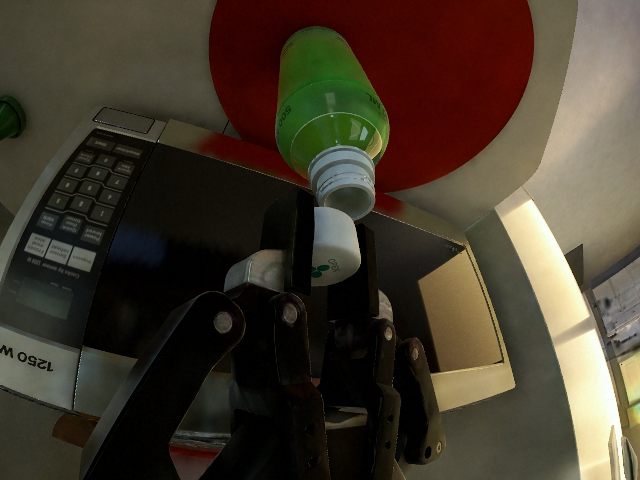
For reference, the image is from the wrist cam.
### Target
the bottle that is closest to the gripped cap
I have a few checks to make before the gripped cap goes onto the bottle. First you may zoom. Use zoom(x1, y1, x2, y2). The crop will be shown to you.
zoom(170, 120, 390, 340)
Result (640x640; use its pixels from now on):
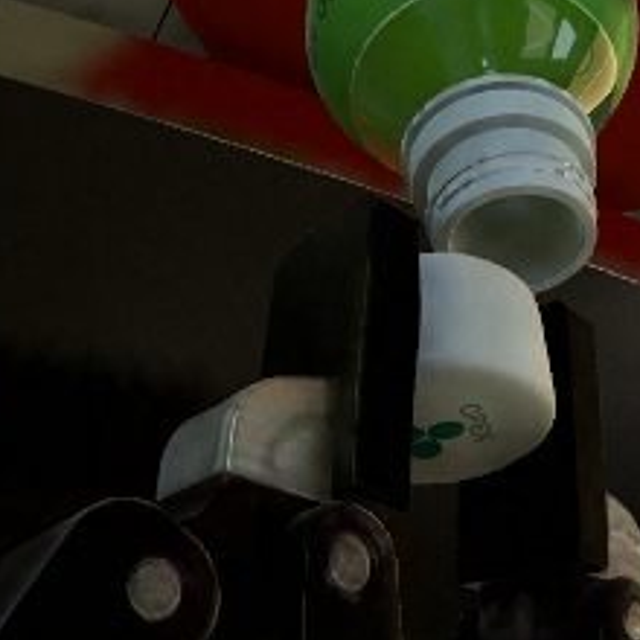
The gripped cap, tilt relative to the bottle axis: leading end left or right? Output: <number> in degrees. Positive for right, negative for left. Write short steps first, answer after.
Leading end at (428, 323)
10 mm back along its center line: (434, 383)
If it were straight, that would be at (434, 383)
The difference has a component of 0.4 px right
At about 7.72 px/mm, that's 0.4 / 7.72 = 0.1 mm
Its tail end leans asin(0.1 / 10) = 1° that way, so its leading end points left
Answer: -1
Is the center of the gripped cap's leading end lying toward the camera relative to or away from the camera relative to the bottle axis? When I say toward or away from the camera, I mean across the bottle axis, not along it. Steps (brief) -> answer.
Leading end at (428, 323), bottle at (516, 245)
Gap along the axis ≈ 14.9 mm
Pushed straight on, it lands at (421, 243)
Its miss has a component of 15.1 px toward the camera
Scale that way ≈ 4.58 px/mm
Offset = 15.1 / 4.58 = 3.3 mm
Answer: toward
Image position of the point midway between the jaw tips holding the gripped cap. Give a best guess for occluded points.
(443, 286)
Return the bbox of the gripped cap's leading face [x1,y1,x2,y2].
[318, 247, 537, 385]
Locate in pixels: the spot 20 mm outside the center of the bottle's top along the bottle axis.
(536, 352)
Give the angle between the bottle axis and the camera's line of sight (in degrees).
48°
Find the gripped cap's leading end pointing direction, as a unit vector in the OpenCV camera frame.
[-0.09, -0.80, 0.59]
